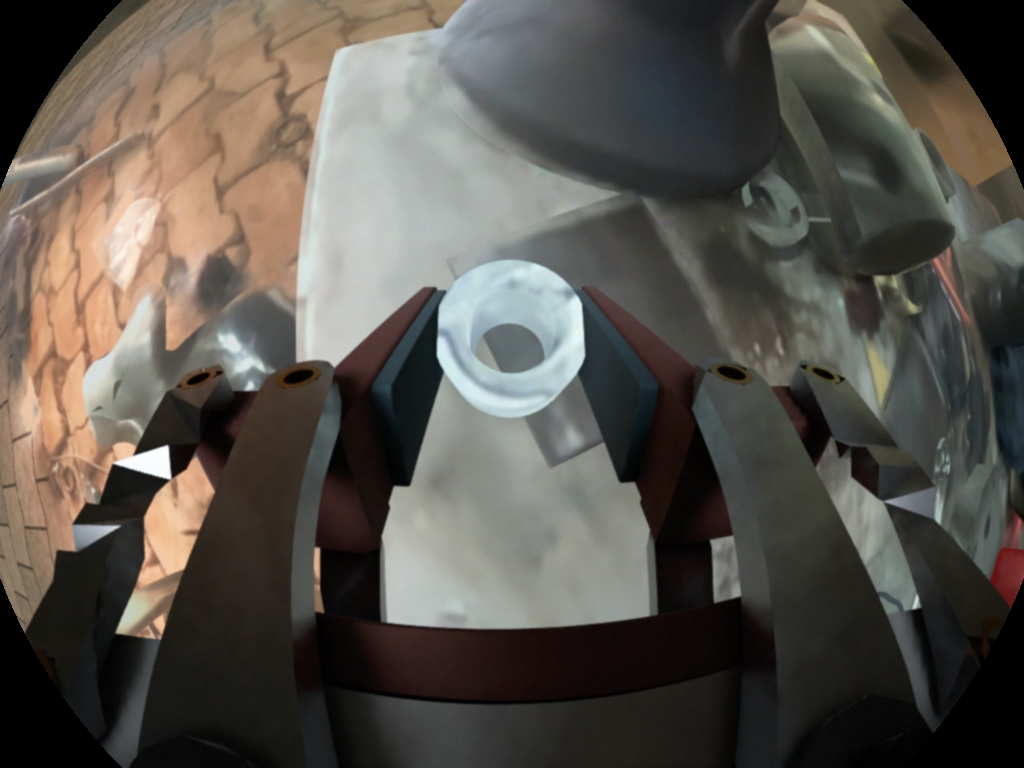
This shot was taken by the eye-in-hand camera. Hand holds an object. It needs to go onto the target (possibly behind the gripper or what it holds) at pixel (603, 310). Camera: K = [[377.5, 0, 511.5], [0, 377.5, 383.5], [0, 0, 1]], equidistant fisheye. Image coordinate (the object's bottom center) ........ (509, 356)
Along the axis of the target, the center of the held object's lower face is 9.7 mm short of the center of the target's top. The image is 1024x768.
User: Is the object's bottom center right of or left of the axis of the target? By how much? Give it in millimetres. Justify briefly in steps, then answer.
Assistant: Bottom at (509, 356), target at (603, 310)
Gap along the axis ≈ 9.7 mm
Pushed straight on, it lands at (508, 361)
Its miss has a component of 96.4 px left
Scale that way ≈ 2.86 px/mm
Offset = 96.4 / 2.86 = 33.7 mm
So: left, 33.7 mm
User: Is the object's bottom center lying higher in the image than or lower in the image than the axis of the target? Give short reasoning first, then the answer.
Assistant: Bottom at (509, 356), target at (603, 310)
Gap along the axis ≈ 9.7 mm
Pushed straight on, it lands at (508, 361)
Its miss has a component of 53.0 px down in the image
Scale that way ≈ 2.81 px/mm
Offset = 53.0 / 2.81 = 18.9 mm
So: lower
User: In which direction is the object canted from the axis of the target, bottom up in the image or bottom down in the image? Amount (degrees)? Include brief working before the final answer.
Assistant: Bottom at (509, 356)
20 mm back along its center line: (510, 337)
If it were straight, that would be at (511, 342)
The difference has a component of 4.8 px up in the image
At about 3.74 px/mm, that's 4.8 / 3.74 = 1.3 mm
Its top leans asin(1.3 / 20) = 4° that way, so its bottom points down in the image
So: down, 4 deg
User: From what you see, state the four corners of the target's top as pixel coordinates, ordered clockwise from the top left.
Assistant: (444, 259), (639, 188), (739, 366), (546, 473)
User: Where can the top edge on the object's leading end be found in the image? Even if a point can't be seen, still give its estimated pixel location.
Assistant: (509, 300)
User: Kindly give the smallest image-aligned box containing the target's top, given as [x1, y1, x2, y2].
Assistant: [444, 188, 739, 473]
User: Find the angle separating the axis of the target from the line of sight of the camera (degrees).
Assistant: 24 deg
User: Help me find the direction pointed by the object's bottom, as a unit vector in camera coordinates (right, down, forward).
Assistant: [-0.02, 0.17, 0.98]
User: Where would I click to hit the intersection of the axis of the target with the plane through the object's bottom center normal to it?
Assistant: (610, 302)
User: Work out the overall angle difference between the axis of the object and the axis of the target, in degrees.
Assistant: 4 deg
